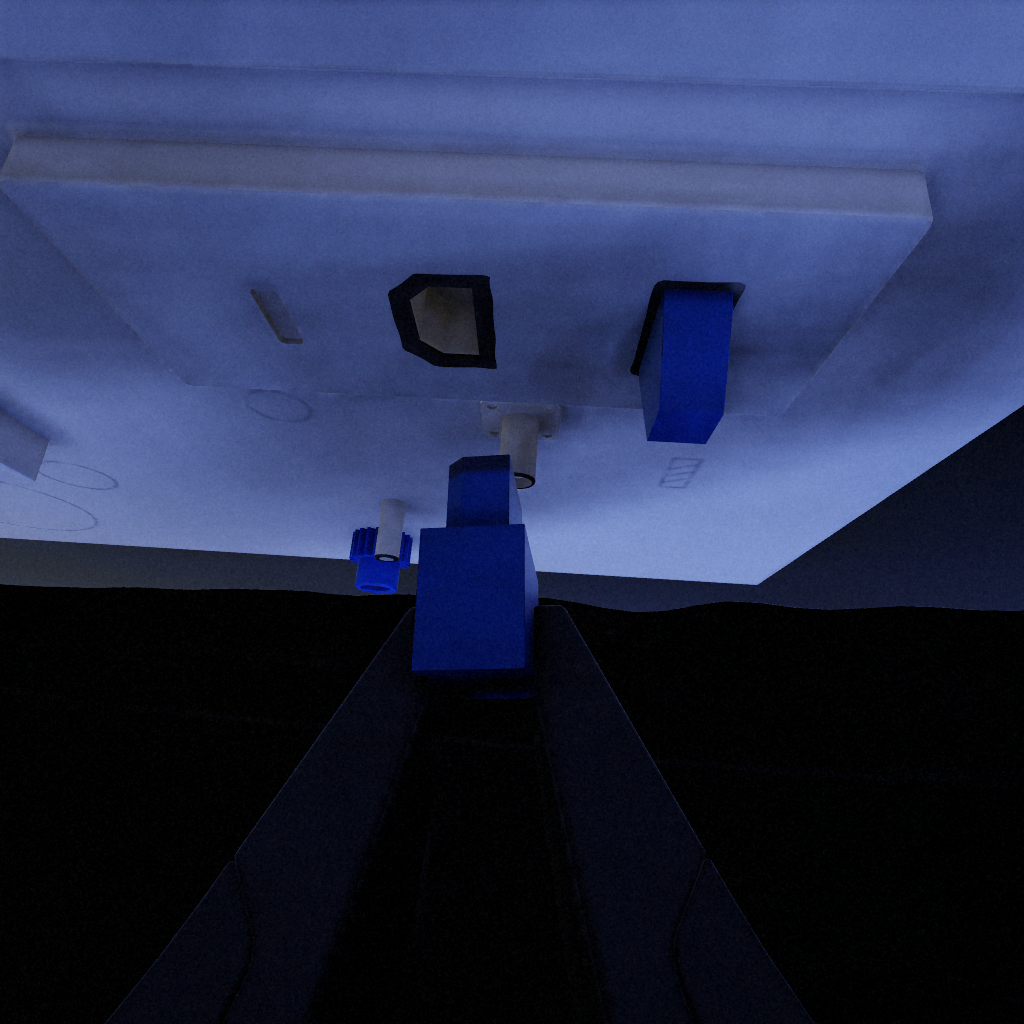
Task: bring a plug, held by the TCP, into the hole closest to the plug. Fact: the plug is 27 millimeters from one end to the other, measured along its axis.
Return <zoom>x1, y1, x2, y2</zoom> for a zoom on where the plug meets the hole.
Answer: <zoom>160, 190, 780, 810</zoom>
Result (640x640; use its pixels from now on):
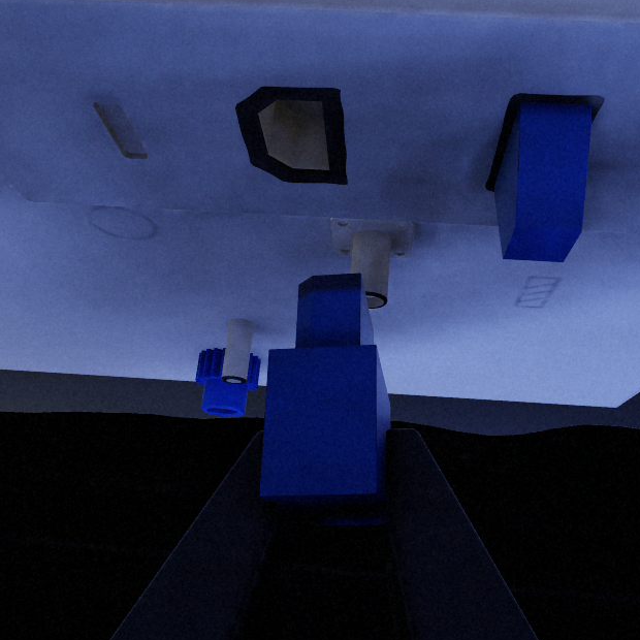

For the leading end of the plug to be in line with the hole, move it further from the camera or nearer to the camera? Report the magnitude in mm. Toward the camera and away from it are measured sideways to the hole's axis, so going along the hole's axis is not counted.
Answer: Further, 6 mm

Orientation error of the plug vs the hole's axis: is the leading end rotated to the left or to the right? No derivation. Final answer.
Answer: Left

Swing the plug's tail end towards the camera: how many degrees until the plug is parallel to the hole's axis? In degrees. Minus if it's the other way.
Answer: -5

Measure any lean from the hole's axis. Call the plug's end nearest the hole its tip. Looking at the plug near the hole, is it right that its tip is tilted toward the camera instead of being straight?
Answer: No
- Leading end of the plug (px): (337, 305)
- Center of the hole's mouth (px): (296, 139)
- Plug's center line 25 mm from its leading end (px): (334, 498)
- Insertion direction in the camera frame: [0.07, -0.94, 0.34]
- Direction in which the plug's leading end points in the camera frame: [0.00, -0.91, 0.42]
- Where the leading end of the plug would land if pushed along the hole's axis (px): (353, 121)
